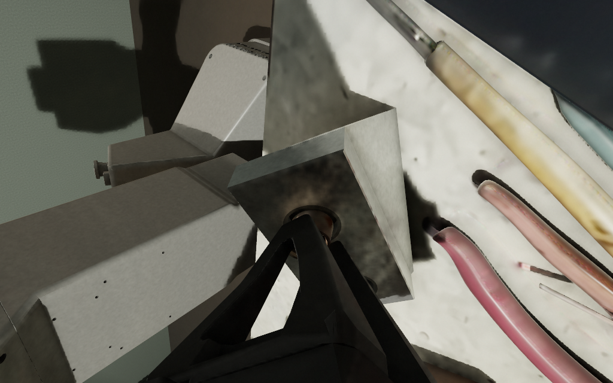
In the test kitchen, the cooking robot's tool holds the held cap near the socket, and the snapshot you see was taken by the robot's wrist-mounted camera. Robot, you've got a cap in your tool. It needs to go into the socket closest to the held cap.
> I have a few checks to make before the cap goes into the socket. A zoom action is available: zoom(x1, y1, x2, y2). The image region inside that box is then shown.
zoom(250, 170, 350, 270)
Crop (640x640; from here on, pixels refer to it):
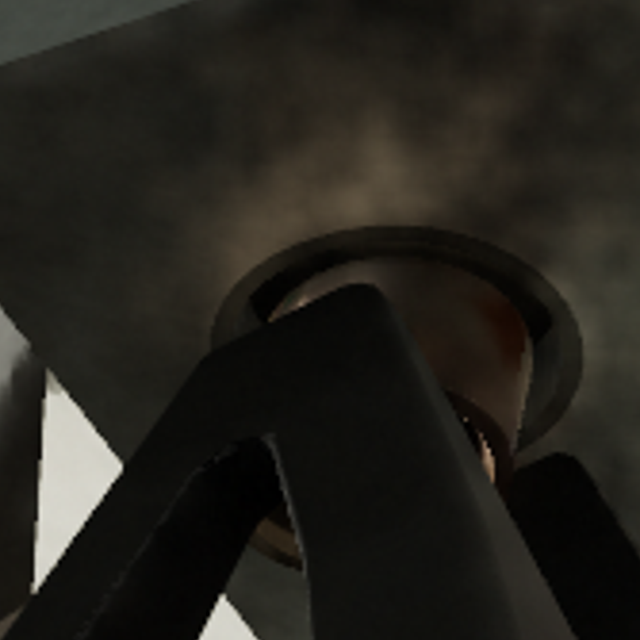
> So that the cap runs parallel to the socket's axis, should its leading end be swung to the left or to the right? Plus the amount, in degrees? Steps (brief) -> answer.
Leading end at [395, 350]
10 mm back along its center line: [384, 454]
If it were straight, that would be at [382, 455]
The difference has a component of 2.2 px to the right
At about 14.49 px/mm, that's 2.2 / 14.49 = 0.2 mm
Its rear end leans asin(0.2 / 10) = 1° that way, so its leading end points to the left
Final answer: 1° right
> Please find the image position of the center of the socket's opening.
[394, 359]
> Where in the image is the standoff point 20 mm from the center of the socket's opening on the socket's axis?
[367, 577]
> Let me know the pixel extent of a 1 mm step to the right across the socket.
13.7
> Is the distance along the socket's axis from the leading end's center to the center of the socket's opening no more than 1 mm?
yes
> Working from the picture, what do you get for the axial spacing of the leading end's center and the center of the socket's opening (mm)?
0.6
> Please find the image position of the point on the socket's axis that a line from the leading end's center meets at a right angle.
[393, 365]
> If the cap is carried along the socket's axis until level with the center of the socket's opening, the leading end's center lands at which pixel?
[396, 344]
